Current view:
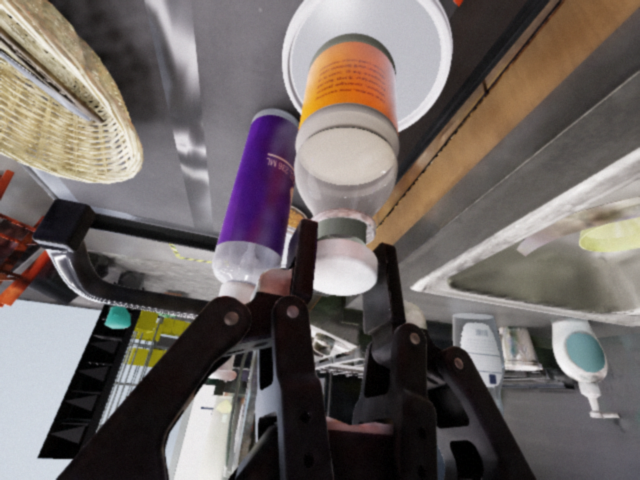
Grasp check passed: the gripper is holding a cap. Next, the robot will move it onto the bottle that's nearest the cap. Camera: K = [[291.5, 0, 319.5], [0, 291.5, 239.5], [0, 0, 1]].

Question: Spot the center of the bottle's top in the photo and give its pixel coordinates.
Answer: x=342, y=234
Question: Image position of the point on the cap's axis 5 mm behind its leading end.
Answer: x=338, y=270
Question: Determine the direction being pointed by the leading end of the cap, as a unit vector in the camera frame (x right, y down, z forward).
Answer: [0.12, -0.81, 0.58]
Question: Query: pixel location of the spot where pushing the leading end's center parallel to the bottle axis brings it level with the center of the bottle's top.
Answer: x=341, y=224
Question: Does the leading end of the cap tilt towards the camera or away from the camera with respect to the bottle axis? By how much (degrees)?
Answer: away, 7.9 deg
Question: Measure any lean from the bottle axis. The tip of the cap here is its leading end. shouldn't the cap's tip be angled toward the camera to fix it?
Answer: yes
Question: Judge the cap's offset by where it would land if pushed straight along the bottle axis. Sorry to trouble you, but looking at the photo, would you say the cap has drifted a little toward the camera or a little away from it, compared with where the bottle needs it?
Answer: toward
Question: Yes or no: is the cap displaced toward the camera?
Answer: Yes
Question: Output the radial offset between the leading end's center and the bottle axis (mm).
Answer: 9.9 mm
